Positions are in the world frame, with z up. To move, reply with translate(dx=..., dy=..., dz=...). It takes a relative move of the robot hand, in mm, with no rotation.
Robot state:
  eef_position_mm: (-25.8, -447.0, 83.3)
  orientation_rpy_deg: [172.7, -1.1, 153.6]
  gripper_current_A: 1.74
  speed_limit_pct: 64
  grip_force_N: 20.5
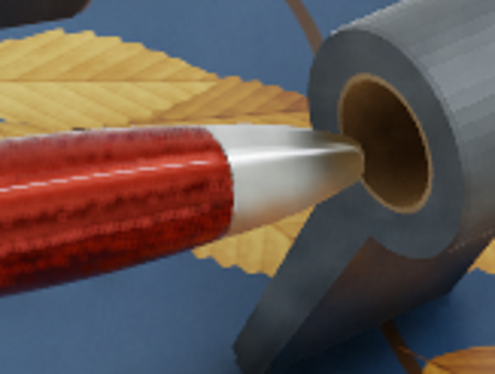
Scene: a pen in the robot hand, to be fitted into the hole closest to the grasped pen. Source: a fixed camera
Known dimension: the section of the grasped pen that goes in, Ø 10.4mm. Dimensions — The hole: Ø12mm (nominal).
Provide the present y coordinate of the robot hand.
-447.0
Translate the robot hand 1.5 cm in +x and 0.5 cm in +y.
translate(dx=15.0, dy=5.0, dz=0.0)
